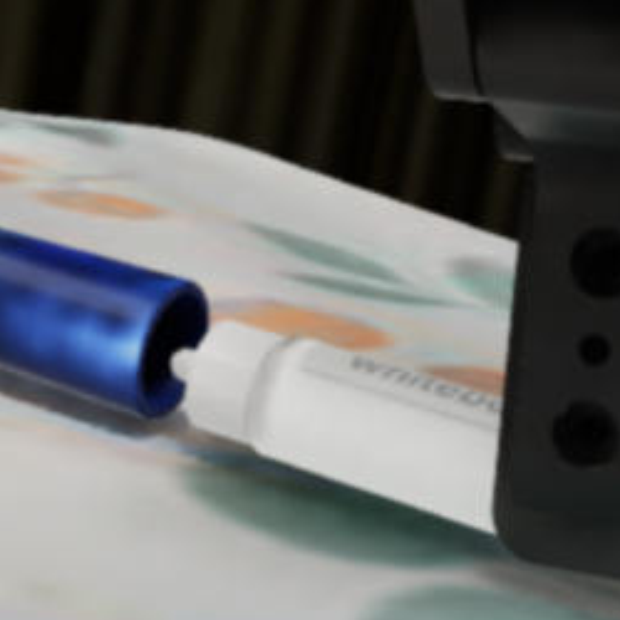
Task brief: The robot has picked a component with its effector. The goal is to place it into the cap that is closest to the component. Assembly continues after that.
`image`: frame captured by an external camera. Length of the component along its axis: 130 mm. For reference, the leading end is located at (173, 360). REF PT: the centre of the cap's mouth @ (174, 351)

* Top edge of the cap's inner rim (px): (192, 292)
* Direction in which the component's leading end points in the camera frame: [-0.84, -0.30, 0.45]
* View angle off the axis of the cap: 64°
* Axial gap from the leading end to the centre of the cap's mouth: 0.9 mm
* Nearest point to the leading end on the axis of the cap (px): (180, 353)
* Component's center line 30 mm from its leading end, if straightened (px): (415, 437)
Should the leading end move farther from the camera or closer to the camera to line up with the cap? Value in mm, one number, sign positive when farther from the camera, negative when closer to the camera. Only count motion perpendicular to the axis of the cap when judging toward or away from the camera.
1.4
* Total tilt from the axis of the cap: 0°
